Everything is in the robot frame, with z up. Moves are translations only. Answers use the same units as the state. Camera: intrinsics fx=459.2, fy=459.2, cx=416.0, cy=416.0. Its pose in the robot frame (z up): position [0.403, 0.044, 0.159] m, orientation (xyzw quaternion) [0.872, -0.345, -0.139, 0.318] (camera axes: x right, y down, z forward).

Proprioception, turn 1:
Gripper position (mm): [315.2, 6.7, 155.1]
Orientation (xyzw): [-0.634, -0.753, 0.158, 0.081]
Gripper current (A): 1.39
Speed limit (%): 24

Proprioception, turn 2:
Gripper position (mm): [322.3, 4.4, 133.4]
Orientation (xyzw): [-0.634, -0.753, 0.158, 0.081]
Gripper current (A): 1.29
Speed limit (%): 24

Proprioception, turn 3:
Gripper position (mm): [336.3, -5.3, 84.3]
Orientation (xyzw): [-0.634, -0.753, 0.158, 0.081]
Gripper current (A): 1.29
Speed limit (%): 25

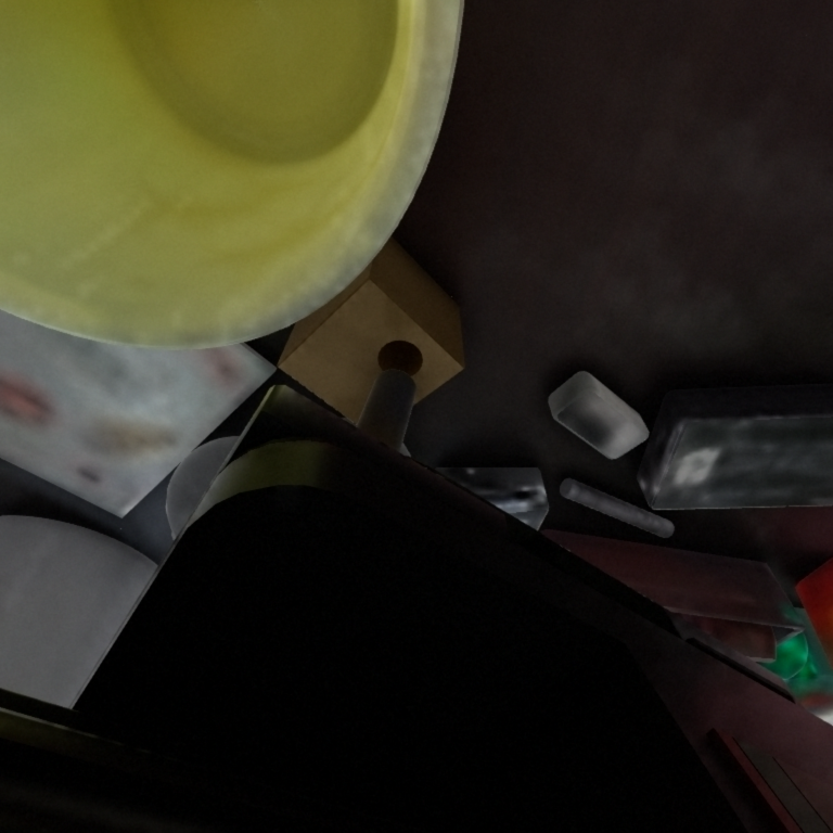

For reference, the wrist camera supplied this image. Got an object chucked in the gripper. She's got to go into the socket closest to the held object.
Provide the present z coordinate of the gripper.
84.3
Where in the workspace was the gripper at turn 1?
[315.2, 6.7, 155.1]
